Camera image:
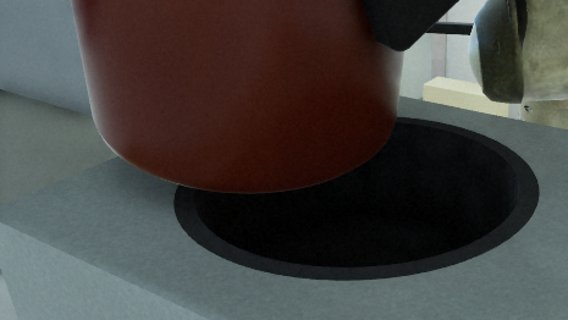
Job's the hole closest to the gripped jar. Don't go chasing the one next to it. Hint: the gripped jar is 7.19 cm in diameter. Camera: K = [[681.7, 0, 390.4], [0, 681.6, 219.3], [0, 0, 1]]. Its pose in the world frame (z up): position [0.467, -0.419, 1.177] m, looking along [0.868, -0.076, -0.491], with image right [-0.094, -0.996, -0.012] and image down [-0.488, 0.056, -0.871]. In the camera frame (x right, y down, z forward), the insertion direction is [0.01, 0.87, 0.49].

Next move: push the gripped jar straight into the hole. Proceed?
Not yet. Tilt the gripped jar's rear end 5° left and 9° away from the camera, pivoting on its lower end. Shift the gripped jar 2.4 cm right and 2.3 cm toward the camera. Then slide it straight in.
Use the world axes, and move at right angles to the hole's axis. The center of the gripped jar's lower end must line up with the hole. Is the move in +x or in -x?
-x
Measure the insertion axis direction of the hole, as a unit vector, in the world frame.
[0.00, 0.00, -1.00]
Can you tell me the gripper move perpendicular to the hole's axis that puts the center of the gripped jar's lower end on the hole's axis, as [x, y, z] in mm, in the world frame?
[-22.2, -25.2, 0.0]
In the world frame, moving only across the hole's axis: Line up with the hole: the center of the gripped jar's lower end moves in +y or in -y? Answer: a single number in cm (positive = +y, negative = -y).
-2.5
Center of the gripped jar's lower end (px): (251, 116)
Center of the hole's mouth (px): (358, 179)
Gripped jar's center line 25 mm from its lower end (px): (248, 19)
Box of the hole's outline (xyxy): [193, 121, 518, 267]
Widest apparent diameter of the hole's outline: 325 px
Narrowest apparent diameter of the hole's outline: 145 px
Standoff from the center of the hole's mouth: 0.8 cm
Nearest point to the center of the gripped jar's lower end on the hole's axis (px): (356, 146)
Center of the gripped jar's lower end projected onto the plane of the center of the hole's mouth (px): (254, 146)
